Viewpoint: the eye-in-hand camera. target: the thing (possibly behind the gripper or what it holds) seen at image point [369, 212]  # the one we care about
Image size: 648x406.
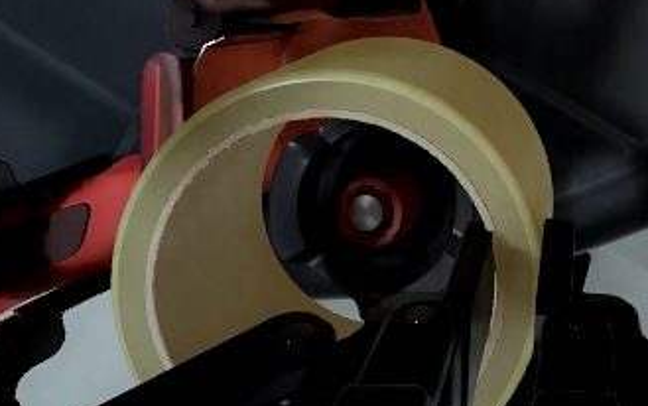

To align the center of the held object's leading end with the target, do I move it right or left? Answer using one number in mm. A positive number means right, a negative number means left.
-10.8

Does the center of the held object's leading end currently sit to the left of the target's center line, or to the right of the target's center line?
Right

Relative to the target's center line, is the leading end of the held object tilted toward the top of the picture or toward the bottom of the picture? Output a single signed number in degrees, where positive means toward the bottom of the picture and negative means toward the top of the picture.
-5.9

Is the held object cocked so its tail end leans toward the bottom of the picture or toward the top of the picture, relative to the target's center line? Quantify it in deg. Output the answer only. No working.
5.9 degrees down

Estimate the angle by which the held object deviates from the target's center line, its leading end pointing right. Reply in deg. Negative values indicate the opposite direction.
-7.3

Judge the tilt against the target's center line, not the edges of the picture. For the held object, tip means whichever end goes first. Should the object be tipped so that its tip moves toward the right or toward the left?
Its tip should move toward the right.

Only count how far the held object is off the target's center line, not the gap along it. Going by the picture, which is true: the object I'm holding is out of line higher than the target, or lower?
higher
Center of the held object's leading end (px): x=389, y=198
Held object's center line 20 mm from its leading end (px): x=367, y=229
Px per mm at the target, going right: 3.0
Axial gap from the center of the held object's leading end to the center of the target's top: 9.7 mm
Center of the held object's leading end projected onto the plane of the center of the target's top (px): x=402, y=189
